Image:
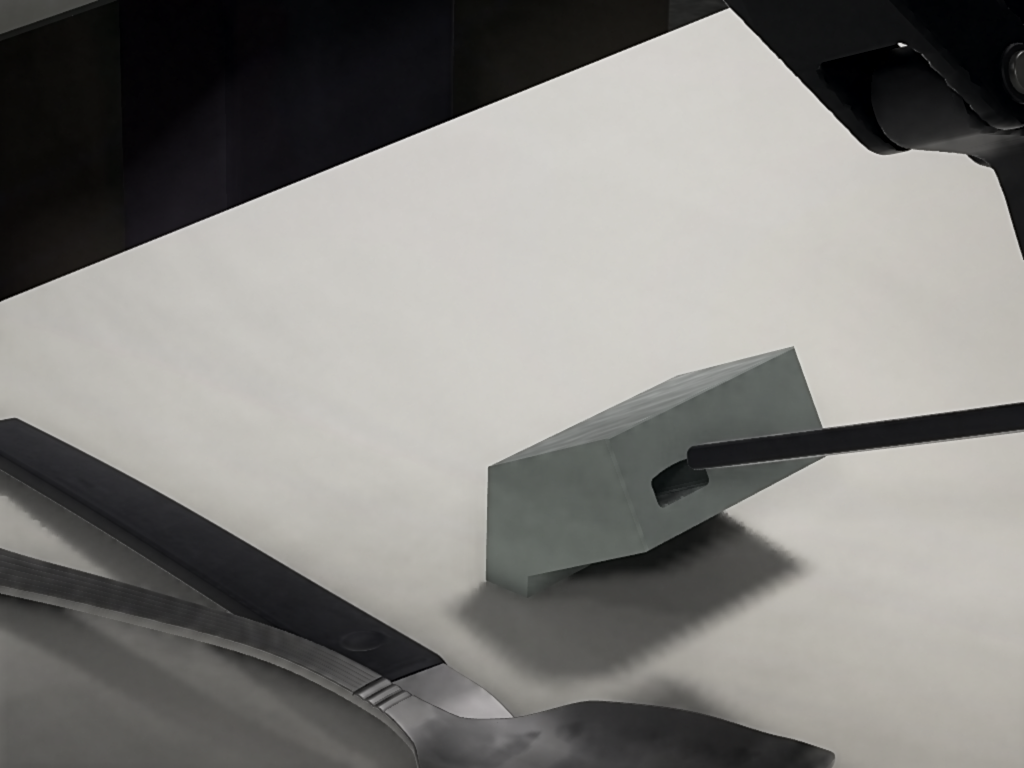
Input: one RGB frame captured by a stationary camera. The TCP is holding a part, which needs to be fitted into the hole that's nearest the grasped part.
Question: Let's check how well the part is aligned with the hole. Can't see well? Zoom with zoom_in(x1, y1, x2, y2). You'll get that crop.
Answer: zoom_in(570, 260, 970, 660)
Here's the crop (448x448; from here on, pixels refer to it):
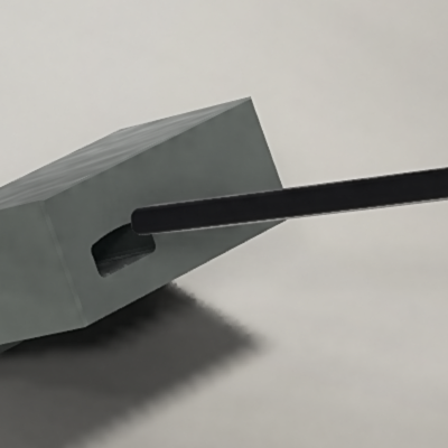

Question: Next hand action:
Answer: Tilt the part's tail end 4 degrees toward the top of the picture and 3 degrees to the far side, pivoting on its leading end. Turn it 15 degrees counterclockwise, as seen from its tail end. Move the part 2.5 mm toward the bottom of the picture and 3.0 mm to the far side. Then guide it straight in.

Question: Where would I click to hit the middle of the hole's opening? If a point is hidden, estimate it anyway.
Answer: (122,246)

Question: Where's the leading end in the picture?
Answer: (153,219)

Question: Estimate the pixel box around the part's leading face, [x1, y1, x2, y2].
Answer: [125, 204, 180, 235]

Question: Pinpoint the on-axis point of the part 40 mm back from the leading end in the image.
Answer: (377,190)

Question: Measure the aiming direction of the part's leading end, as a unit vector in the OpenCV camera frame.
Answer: [-0.65, 0.10, 0.76]

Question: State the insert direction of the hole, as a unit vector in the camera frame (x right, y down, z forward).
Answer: [-0.67, 0.18, 0.72]

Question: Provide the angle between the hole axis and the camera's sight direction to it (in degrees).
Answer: 46 degrees

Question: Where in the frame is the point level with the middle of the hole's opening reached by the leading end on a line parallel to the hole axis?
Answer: (103,230)

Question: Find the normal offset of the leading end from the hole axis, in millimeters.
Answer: 3.9 mm
